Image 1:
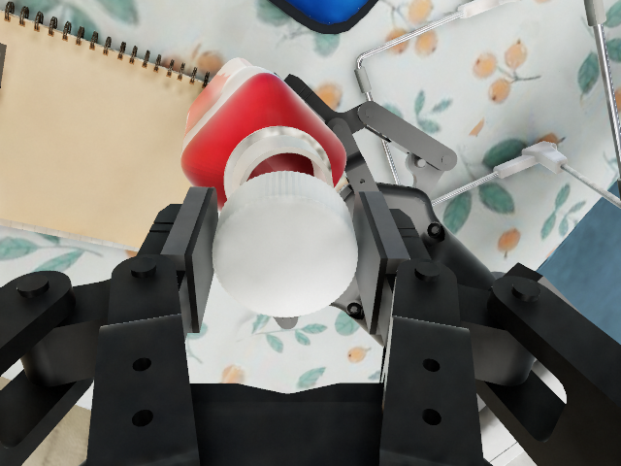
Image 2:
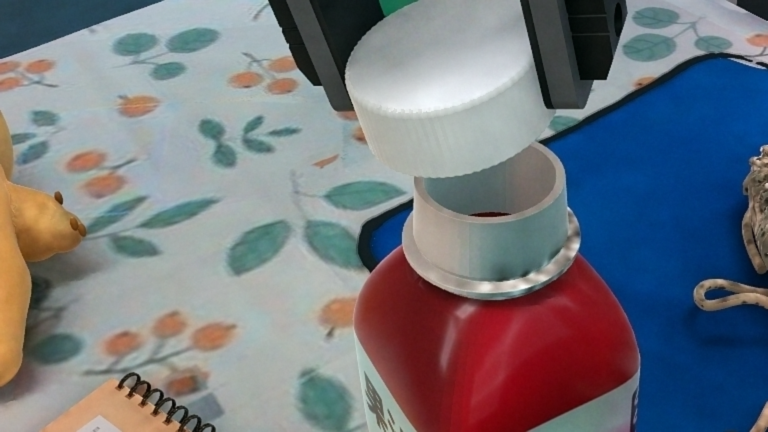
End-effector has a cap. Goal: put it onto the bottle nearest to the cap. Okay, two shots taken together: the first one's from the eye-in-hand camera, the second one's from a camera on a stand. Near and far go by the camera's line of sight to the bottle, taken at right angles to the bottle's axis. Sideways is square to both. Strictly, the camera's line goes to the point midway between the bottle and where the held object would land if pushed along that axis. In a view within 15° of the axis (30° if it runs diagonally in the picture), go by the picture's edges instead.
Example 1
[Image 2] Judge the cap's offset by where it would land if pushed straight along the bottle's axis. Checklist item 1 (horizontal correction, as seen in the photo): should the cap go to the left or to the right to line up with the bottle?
Right
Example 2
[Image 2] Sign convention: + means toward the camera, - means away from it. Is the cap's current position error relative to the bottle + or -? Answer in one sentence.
The error is +.
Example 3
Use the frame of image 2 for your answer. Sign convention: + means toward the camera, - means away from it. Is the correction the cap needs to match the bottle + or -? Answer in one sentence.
The correction is -.
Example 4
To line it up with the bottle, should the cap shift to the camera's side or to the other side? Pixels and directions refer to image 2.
the other side
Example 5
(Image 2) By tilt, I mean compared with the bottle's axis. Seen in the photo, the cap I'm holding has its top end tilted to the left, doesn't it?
Yes
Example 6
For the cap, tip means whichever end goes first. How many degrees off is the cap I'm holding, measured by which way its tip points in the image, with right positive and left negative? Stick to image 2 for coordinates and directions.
12°
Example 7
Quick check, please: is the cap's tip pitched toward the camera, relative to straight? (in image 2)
No
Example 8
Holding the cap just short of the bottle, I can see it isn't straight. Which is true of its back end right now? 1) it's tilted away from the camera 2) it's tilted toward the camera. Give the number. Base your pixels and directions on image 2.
2
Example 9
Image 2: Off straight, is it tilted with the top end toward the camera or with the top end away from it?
Top toward
